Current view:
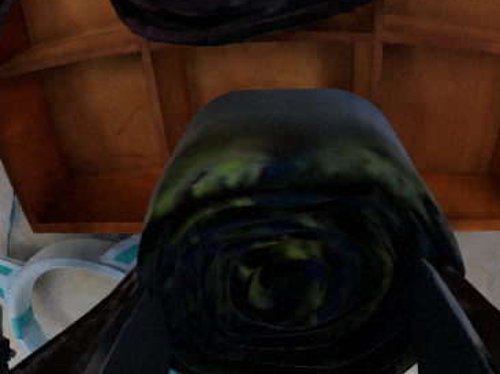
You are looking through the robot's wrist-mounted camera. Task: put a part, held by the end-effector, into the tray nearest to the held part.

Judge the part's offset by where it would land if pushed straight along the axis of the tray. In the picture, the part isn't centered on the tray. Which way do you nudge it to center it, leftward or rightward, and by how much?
Leftward, 11 mm

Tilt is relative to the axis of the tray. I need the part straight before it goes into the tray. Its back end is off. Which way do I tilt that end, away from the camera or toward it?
Away from the camera.

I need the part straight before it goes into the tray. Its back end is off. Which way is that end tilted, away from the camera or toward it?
Toward the camera.

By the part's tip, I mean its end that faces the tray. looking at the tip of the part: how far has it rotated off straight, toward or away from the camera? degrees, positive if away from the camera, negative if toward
+3°

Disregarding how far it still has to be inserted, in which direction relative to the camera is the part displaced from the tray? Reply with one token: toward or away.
away
